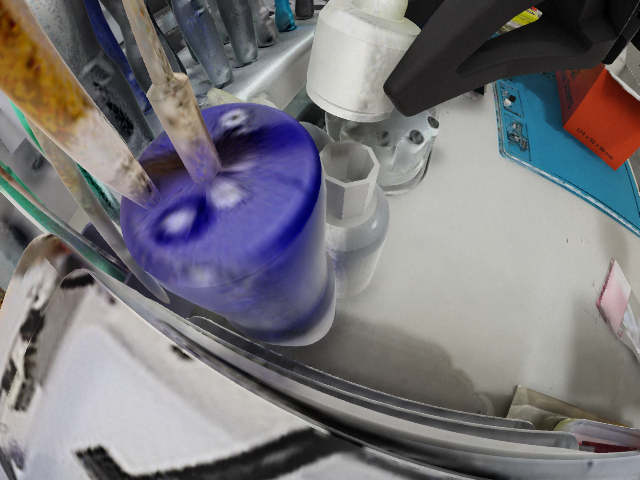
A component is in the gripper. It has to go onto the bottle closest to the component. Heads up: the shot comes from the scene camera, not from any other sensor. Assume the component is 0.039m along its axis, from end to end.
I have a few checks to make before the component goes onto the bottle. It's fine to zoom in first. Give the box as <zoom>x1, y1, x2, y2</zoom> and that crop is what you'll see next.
<zoom>190, 0, 480, 290</zoom>
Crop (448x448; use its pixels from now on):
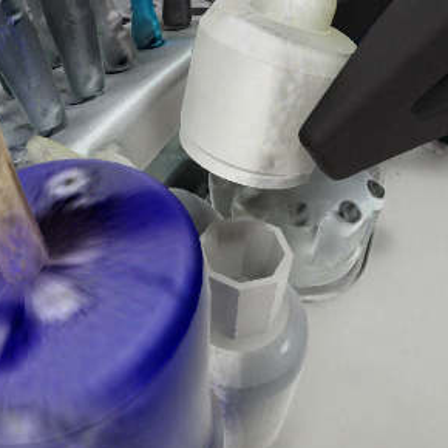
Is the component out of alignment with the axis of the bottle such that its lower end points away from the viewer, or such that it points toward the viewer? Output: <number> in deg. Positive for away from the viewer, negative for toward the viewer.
-5
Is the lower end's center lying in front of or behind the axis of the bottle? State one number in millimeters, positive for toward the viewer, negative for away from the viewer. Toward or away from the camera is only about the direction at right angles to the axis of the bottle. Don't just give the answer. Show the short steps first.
Lower end at [249, 144], bottle at [244, 249]
Gap along the axis ≈ 19.3 mm
Pushed straight on, it lands at [242, 225]
Its miss has a component of 23.8 px away from the viewer
Scale that way ≈ 3.93 px/mm
Offset = 23.8 / 3.93 = 6.1 mm
=> -6.1
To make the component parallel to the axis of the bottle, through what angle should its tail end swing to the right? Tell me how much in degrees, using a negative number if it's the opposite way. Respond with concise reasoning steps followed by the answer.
Lower end at [249, 144]
20 mm back along its center line: [287, 31]
If it were straight, that would be at [257, 29]
The difference has a component of 31.0 px to the right
At about 7.7 px/mm, that's 31.0 / 7.7 = 4.0 mm
Its tail end leans asin(4.0 / 20) = 12° that way, so its lower end points to the left
=> -12
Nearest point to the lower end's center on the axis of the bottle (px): [252, 167]
